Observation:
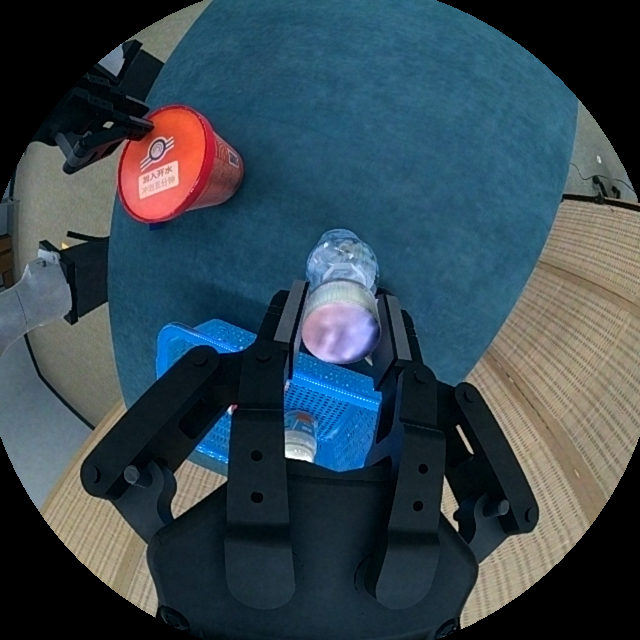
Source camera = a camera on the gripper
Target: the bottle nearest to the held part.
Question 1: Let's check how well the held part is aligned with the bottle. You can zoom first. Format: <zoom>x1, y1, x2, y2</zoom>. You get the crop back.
<zoom>280, 240, 400, 360</zoom>
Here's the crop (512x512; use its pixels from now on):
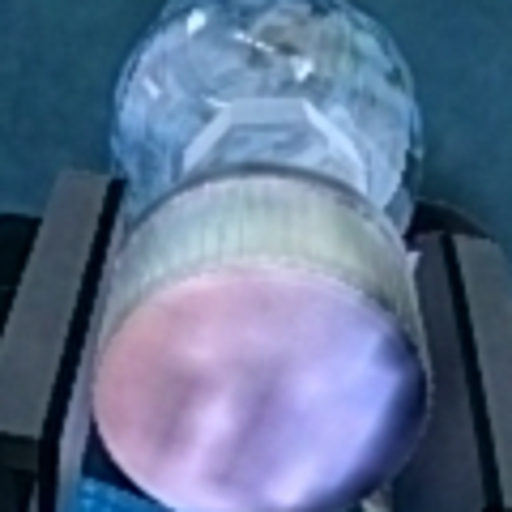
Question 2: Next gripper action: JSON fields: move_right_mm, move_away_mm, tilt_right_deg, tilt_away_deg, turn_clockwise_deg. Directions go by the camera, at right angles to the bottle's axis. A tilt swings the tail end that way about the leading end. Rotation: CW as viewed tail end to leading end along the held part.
{"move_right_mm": 2.4, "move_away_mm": 0.8, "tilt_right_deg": 2, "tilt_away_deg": -9, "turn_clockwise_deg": 0}
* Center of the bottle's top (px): (274,212)
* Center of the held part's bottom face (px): (261,296)
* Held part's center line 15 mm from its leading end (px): (261,380)
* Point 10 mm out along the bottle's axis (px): (277,237)
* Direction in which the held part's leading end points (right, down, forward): [0.07, -0.57, 0.82]
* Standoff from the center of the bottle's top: 30.8 mm
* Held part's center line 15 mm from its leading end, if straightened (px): (265,357)
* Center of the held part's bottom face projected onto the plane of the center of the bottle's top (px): (256,209)
